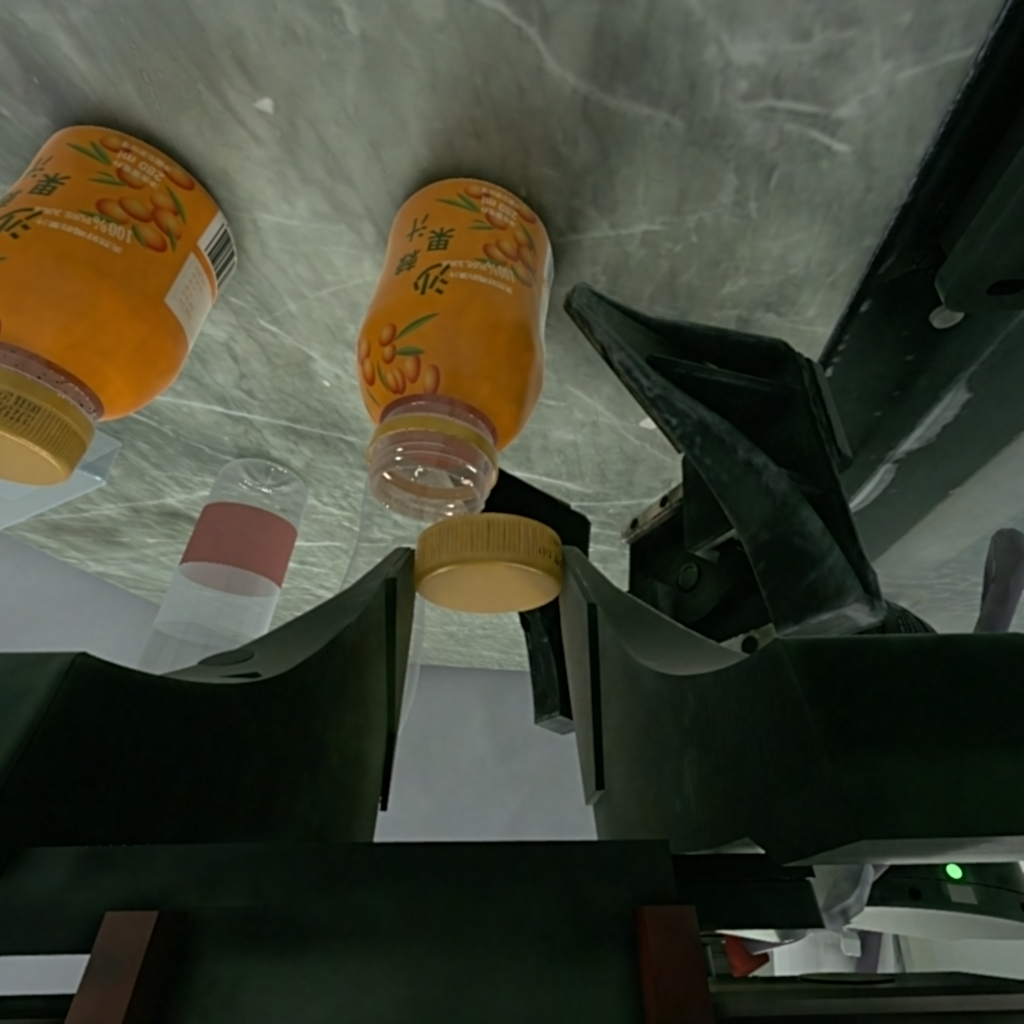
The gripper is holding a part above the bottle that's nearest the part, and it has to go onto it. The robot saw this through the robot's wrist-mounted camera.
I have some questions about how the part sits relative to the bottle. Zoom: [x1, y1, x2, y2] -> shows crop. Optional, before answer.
[300, 320, 690, 710]
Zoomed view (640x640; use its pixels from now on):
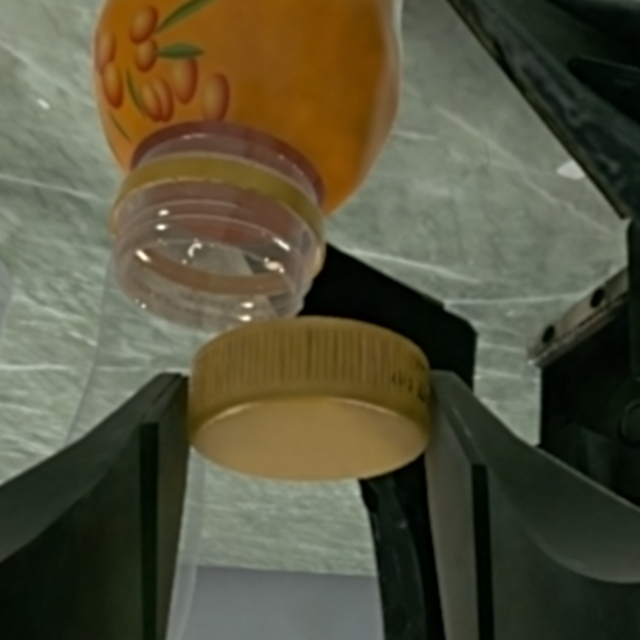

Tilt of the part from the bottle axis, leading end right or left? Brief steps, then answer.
Leading end at [310, 374]
10 mm back along its center line: [309, 429]
If it were straight, that would be at [303, 429]
The difference has a component of 5.7 px right
At about 6.05 px/mm, that's 5.7 / 6.05 = 0.9 mm
Its back end leans asin(0.9 / 10) = 5° that way, so its leading end points left
=> left

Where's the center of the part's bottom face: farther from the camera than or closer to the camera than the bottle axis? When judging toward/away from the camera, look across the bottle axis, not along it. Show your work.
Leading end at [310, 374], bottle at [208, 291]
Gap along the axis ≈ 16.1 mm
Pushed straight on, it lands at [319, 293]
Its miss has a component of 15.3 px closer to the camera
Scale that way ≈ 2.71 px/mm
Offset = 15.3 / 2.71 = 5.6 mm
=> closer

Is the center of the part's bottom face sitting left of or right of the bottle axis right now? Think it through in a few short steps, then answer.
Leading end at [310, 374], bottle at [208, 291]
Gap along the axis ≈ 16.1 mm
Pushed straight on, it lands at [319, 293]
Its miss has a component of 110.0 px right
Scale that way ≈ 5.54 px/mm
Offset = 110.0 / 5.54 = 19.9 mm
=> right

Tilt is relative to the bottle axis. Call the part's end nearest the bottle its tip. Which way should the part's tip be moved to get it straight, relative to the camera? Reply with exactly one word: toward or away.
toward

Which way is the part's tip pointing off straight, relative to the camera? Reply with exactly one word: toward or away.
away
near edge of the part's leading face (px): [326, 317]
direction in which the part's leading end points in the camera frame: [-0.01, -0.87, 0.49]
